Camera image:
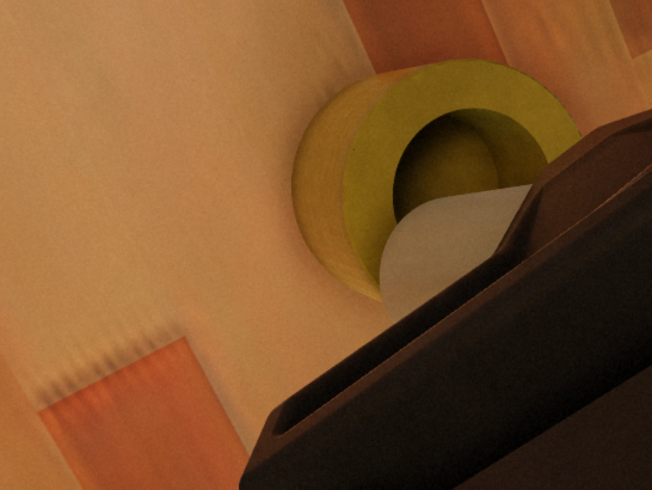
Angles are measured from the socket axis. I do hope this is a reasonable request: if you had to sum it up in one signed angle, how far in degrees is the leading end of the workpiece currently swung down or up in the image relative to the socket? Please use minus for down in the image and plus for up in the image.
-7°

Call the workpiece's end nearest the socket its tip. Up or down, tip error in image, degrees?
Down 7°

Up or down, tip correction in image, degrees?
Up 7°

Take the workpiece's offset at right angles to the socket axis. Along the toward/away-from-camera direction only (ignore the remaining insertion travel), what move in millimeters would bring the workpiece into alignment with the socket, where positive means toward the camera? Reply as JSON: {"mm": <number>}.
{"mm": -2.6}

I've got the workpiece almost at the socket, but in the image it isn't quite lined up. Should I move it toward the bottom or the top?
top

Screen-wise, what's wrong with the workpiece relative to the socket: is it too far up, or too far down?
It's too far down on the screen.

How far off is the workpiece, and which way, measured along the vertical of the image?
15.6 mm toward the bottom

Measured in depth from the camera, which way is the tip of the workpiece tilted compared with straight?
Toward the camera

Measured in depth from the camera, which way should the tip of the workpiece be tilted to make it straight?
Away from the camera
